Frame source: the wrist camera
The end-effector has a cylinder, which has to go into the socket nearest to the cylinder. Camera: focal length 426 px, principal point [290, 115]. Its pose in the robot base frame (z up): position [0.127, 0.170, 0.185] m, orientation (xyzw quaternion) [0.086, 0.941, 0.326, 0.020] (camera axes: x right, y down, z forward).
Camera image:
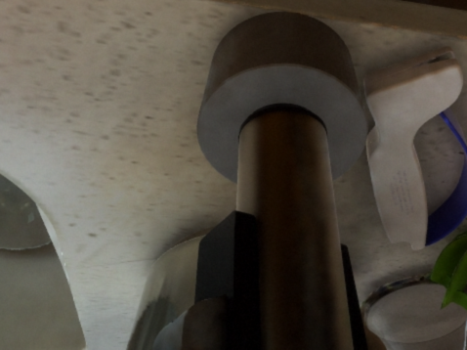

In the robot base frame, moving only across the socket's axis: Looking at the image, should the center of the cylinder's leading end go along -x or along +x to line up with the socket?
+x
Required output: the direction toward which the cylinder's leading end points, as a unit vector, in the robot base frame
[-0.01, -0.19, -0.98]
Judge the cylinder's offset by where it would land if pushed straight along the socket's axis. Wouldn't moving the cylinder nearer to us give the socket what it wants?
No
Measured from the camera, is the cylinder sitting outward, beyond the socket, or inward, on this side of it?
Inward
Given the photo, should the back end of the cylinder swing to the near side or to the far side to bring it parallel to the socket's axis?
Near side
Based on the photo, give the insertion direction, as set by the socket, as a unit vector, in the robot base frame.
[0.00, 0.00, -1.00]
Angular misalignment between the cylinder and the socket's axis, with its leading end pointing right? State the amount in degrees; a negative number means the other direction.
-1.4
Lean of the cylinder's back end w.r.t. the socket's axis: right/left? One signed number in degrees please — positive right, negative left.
1.4
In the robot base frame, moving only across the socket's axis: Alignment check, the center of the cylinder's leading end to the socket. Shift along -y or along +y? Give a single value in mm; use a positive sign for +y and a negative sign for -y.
17.3
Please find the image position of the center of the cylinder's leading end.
[282, 135]
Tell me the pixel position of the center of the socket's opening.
[282, 137]
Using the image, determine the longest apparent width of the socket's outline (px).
85 px
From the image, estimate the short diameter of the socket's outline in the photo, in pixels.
64 px
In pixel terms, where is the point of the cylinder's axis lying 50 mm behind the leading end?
[288, 270]
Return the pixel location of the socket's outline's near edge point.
[282, 103]
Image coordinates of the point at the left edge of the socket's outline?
[239, 137]
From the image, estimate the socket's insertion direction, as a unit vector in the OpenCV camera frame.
[-0.02, -0.62, 0.79]
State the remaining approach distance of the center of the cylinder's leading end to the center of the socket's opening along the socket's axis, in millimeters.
19.2 mm
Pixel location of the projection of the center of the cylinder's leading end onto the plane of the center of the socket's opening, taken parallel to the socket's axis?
[282, 104]
